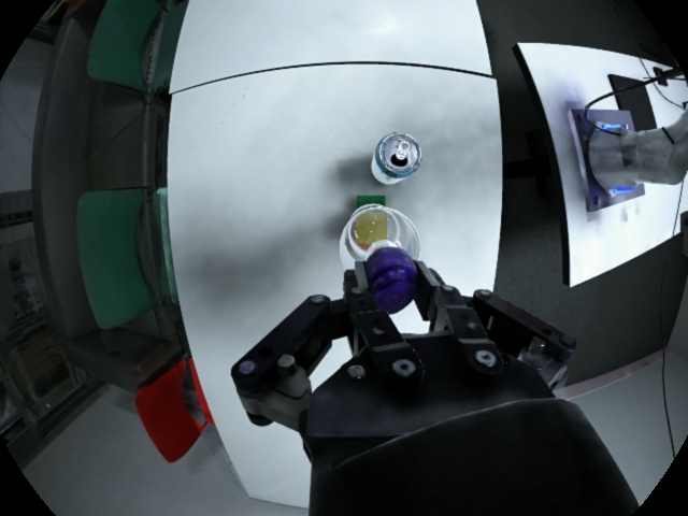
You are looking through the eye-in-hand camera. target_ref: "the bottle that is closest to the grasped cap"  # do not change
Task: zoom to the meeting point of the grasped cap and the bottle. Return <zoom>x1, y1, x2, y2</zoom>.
<zoom>330, 220, 440, 330</zoom>
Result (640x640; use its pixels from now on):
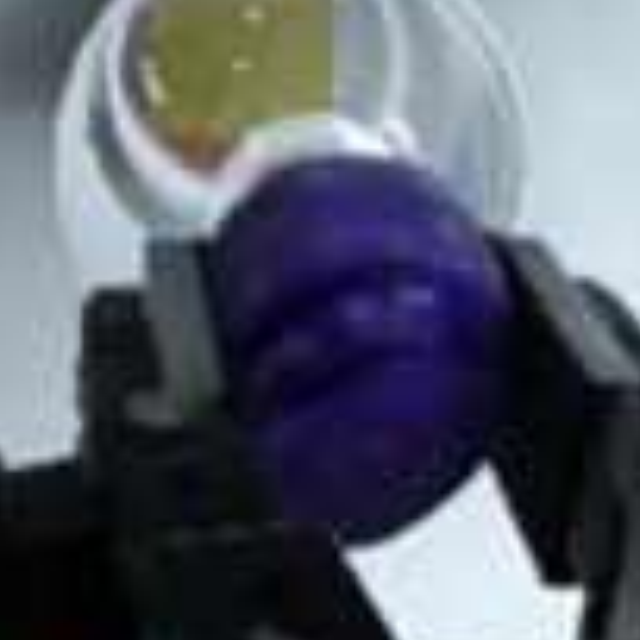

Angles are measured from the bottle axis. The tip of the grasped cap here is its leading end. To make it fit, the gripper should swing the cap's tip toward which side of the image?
Right

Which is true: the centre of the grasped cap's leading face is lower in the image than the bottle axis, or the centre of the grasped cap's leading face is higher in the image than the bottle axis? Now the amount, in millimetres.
0.1 mm higher

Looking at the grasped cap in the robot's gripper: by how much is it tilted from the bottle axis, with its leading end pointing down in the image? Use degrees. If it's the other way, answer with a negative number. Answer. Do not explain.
-20.5

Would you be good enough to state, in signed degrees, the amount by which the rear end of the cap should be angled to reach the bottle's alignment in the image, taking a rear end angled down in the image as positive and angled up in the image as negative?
-20.5°
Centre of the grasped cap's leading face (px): (342, 281)
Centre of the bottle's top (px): (322, 248)
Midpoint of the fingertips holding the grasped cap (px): (338, 319)
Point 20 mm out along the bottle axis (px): (338, 293)
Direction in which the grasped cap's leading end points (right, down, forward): [-0.01, -0.55, 0.84]

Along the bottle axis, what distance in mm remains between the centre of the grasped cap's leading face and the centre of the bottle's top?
Unclear from nearly end-on: roughly 10 to 29 mm. A look from the side would help.
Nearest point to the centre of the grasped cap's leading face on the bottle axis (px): (334, 282)
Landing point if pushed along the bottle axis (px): (330, 247)
